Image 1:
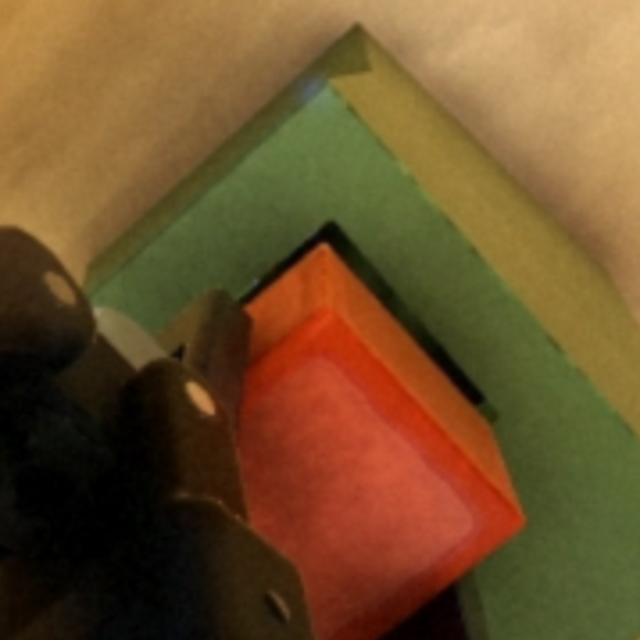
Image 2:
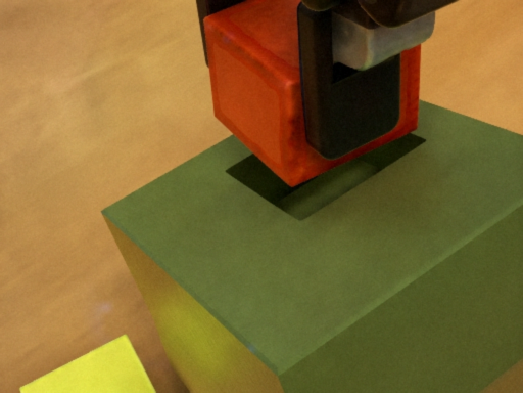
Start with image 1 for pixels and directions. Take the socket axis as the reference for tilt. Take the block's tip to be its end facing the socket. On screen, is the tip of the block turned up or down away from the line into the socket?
up
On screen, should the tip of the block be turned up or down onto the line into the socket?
down
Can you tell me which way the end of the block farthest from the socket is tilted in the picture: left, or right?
Right
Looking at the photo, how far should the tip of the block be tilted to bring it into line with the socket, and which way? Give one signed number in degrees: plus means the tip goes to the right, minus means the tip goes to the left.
14°
